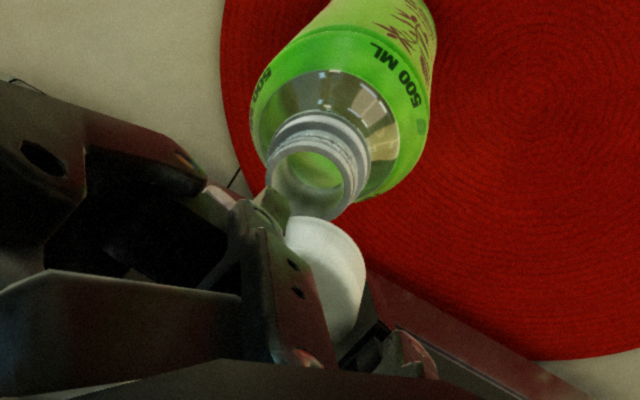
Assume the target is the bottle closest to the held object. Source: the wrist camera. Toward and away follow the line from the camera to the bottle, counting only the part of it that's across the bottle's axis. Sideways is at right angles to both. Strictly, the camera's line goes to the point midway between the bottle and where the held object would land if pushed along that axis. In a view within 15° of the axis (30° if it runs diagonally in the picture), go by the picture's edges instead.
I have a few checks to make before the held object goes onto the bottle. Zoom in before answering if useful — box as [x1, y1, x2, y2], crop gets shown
[200, 70, 510, 380]
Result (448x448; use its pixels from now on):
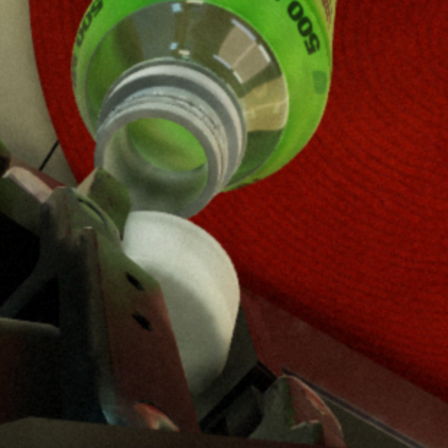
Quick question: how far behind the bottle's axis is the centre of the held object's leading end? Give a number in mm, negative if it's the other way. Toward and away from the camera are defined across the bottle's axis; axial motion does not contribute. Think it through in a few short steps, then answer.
Leading end at [154, 284], bottle at [155, 168]
Gap along the axis ≈ 27.8 mm
Pushed straight on, it lands at [182, 212]
Its miss has a component of 30.2 px away from the viewer
Scale that way ≈ 4.43 px/mm
Offset = 30.2 / 4.43 = 6.8 mm
=> +6.8
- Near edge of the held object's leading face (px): [185, 215]
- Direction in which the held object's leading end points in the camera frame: [0.17, -0.42, 0.89]
